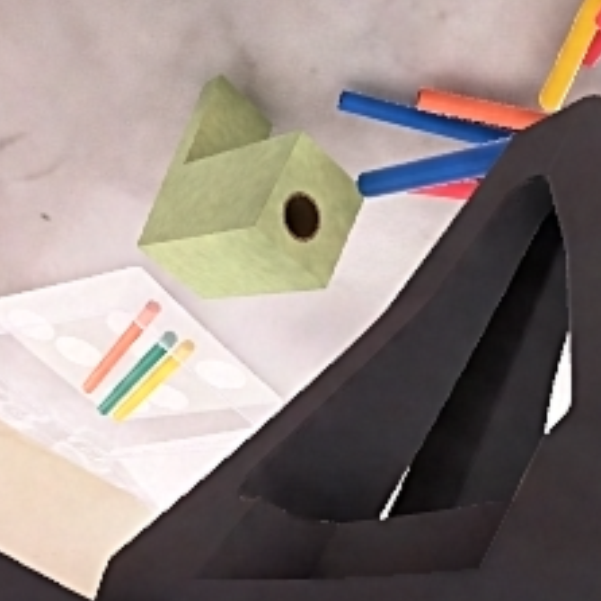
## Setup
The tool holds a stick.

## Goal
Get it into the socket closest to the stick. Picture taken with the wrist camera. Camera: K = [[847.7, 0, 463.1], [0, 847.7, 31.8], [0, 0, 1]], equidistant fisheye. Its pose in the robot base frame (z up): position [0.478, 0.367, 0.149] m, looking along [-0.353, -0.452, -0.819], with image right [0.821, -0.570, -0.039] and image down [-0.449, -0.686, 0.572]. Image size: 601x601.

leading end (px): (366, 185)
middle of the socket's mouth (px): (301, 216)
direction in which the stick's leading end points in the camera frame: [-0.64, 0.26, 0.72]
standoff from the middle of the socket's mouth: 3.3 mm
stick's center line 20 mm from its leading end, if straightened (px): (453, 165)
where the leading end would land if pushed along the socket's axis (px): (353, 187)
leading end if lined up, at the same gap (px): (314, 214)
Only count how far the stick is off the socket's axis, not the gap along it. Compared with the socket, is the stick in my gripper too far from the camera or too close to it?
It's too far from the camera.
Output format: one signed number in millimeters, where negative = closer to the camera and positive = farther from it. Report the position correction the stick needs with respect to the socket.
-13.8
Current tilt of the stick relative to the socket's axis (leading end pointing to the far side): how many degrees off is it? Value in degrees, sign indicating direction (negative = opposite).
12
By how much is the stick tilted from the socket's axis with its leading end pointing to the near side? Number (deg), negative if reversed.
-12
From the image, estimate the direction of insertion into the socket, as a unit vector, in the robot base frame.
[-0.96, 0.00, -0.28]
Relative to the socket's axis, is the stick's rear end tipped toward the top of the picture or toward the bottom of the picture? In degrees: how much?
down, 1°
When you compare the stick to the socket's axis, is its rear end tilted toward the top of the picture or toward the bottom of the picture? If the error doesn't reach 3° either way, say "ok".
ok
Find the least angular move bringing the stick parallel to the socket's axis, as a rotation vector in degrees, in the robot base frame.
[2, 9, -7]
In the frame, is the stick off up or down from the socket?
up
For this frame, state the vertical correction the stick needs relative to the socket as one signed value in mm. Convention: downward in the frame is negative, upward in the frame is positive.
-3.1 mm
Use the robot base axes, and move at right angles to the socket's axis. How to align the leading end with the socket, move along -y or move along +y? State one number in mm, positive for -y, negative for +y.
-7.4
